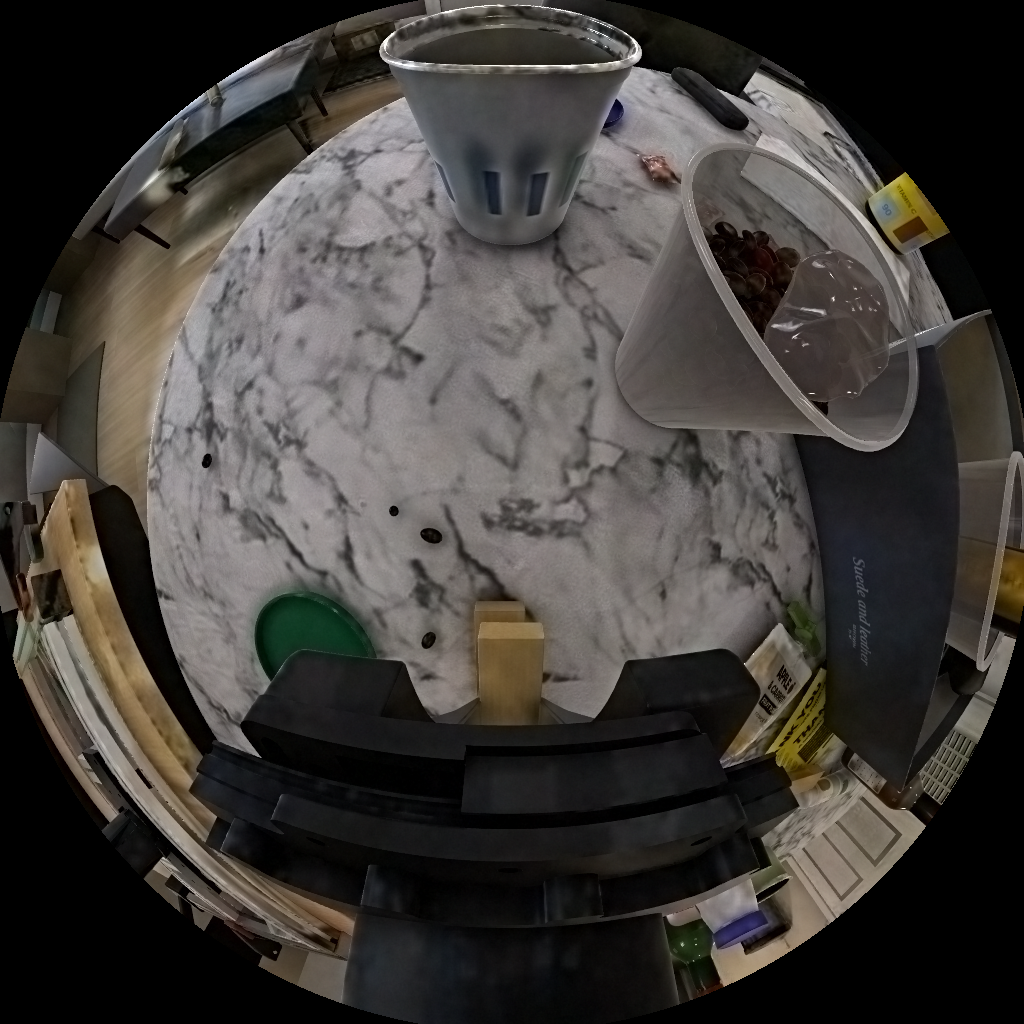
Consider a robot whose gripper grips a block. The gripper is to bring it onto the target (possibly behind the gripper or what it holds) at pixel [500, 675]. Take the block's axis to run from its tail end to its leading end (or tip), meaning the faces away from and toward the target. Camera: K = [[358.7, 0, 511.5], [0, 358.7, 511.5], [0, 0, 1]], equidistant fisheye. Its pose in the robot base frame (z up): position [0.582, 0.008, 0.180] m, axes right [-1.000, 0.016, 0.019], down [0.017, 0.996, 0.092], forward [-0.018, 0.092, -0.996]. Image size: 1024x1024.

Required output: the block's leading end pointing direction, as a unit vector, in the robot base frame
[-0.02, -0.05, -1.00]
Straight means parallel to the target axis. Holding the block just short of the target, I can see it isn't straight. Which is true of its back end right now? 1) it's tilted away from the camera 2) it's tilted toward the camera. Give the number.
1
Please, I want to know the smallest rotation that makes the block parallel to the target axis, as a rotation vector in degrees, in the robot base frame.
[3, -1, 0]
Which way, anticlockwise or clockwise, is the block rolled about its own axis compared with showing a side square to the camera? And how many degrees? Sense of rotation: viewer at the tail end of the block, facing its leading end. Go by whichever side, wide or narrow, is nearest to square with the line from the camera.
clockwise, 1°
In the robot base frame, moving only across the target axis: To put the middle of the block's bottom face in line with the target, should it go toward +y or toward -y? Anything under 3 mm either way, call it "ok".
+y
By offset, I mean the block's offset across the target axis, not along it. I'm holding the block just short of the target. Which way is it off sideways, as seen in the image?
Right.
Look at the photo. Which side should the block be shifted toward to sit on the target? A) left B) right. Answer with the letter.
A
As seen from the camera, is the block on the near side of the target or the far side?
near
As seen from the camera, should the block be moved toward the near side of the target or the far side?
far
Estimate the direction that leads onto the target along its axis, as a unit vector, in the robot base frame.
[0.00, 0.00, -1.00]
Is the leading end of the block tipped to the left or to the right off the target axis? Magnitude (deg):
right, 1°
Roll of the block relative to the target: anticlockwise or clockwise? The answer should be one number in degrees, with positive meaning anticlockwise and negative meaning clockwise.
-1
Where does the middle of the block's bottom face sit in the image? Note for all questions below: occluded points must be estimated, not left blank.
(510, 693)
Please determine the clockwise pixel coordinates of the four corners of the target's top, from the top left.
(473, 610), (526, 610), (524, 729), (478, 729)
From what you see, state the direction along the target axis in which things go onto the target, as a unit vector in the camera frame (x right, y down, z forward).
[-0.02, -0.09, 1.00]
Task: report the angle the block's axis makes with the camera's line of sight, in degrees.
37°
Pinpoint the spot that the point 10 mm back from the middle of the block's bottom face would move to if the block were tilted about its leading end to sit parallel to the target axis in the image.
(510, 706)
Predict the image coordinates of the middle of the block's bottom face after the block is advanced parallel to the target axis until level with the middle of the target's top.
(509, 666)
